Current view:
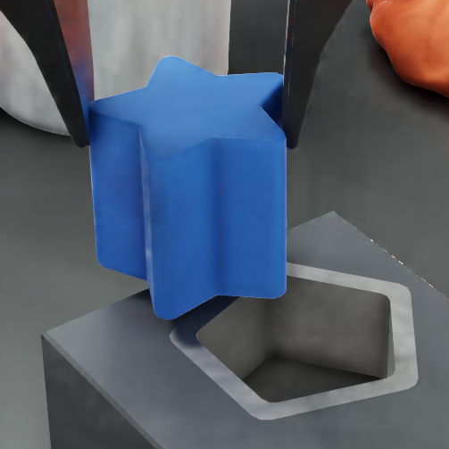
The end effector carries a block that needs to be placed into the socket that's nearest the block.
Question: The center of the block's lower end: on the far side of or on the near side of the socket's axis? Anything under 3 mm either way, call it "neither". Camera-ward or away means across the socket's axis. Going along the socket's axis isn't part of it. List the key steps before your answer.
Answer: Lower end at (200, 261), socket at (303, 334)
Gap along the axis ≈ 5.9 mm
Pushed straight in, it lands at (201, 282)
Its miss has a component of 54.0 px to the far side
Scale that way ≈ 2.84 px/mm
Offset = 54.0 / 2.84 = 19.0 mm
Final answer: Far side
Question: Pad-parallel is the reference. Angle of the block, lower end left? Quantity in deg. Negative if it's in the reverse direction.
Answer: 0
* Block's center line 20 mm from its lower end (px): (198, 185)
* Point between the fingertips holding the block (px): (193, 141)
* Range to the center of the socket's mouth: 39.1 cm
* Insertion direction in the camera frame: [-0.05, 0.84, 0.55]
